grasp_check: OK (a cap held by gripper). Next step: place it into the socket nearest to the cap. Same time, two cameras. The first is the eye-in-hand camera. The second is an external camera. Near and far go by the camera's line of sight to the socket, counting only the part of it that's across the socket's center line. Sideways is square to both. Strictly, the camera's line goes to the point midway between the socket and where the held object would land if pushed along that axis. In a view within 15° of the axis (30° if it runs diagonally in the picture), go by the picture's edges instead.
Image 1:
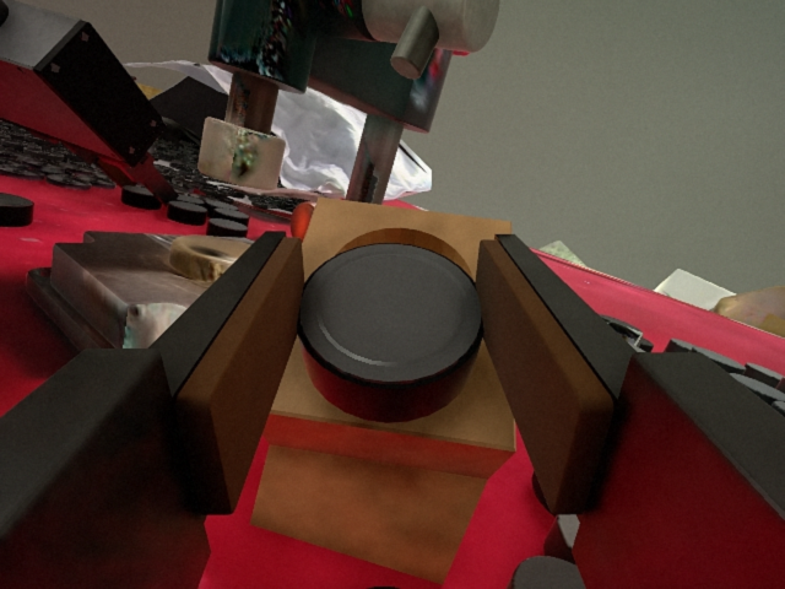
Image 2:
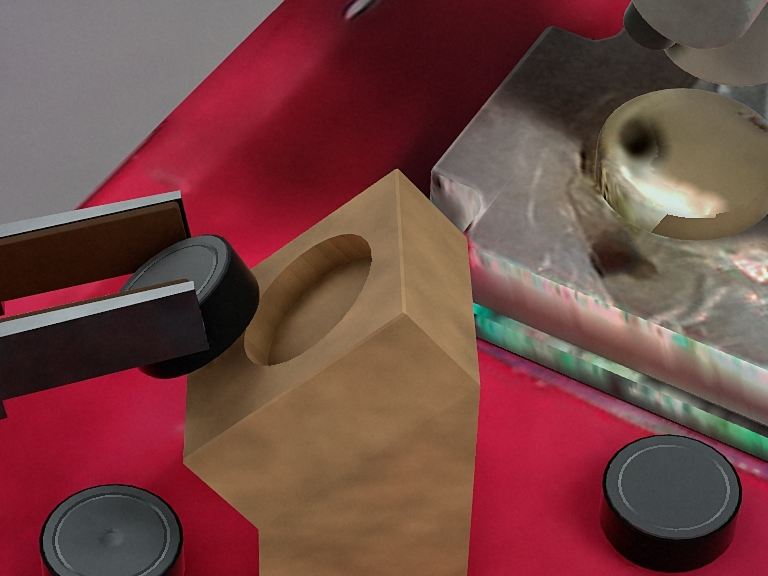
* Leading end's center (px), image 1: (389, 348)
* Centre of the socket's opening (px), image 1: (399, 283)
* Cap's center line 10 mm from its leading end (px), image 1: (390, 317)
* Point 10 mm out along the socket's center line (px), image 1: (401, 258)
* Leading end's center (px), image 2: (200, 327)
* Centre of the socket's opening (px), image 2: (307, 299)
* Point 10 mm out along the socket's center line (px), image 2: (279, 272)
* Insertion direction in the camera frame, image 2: [0.63, 0.61, 0.47]
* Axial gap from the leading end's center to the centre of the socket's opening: 10 mm
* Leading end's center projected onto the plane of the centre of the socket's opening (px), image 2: (229, 353)
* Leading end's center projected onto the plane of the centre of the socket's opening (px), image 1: (388, 368)

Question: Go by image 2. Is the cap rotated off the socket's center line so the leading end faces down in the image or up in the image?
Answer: Down

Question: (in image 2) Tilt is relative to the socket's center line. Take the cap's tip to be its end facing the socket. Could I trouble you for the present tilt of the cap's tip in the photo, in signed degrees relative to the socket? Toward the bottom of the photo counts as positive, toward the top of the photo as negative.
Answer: +7.9°

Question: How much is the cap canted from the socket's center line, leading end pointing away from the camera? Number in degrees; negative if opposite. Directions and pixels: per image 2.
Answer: +1.9

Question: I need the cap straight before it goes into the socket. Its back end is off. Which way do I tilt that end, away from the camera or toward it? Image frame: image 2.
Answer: Away from the camera.

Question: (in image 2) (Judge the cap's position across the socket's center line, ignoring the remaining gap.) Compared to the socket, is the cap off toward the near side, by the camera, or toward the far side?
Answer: Toward the far side, 10 mm.

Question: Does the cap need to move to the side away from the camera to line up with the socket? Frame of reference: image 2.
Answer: No

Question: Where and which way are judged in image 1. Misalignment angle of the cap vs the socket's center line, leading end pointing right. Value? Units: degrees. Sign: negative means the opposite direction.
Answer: +1.3
